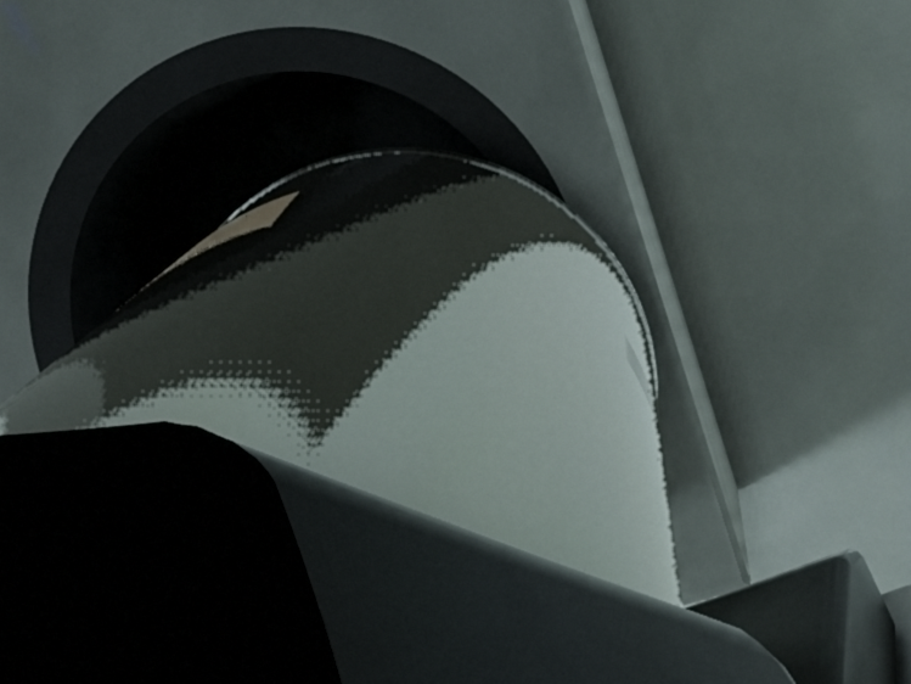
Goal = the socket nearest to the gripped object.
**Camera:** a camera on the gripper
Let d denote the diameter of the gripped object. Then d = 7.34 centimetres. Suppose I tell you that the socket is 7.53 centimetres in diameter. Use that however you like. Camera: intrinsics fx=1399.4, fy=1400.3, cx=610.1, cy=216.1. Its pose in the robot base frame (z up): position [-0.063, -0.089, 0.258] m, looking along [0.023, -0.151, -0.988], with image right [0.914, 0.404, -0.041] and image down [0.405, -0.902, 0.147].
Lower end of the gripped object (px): (410, 390)
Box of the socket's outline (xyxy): [70, 71, 546, 542]
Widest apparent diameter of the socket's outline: 483 px
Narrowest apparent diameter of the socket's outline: 461 px
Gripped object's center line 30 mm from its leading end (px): (380, 467)
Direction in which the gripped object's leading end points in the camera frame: [-0.01, -0.21, 0.98]
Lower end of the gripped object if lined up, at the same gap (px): (286, 329)
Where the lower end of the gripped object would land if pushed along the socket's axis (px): (424, 371)
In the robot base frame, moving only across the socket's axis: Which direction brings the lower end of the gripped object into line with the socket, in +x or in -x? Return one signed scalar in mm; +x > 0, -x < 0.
-20.5
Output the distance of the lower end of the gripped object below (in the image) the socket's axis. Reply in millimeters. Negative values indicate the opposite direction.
9.2
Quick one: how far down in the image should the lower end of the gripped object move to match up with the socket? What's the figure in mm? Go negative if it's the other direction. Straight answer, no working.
-9.2
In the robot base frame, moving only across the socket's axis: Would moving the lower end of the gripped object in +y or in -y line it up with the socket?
+y
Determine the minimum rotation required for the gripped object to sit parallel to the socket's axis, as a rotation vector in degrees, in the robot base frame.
[-2, -4, 0]
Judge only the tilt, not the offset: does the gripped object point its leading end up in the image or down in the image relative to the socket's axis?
Up
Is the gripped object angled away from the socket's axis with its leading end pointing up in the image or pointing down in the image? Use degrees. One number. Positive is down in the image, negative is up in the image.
-3
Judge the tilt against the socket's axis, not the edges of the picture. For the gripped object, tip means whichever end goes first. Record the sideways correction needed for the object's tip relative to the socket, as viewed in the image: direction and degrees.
Right, 3°
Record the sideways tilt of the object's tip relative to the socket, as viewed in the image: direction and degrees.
Left, 3°
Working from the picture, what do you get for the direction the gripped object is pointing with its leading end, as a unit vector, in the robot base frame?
[-0.07, 0.04, -1.00]
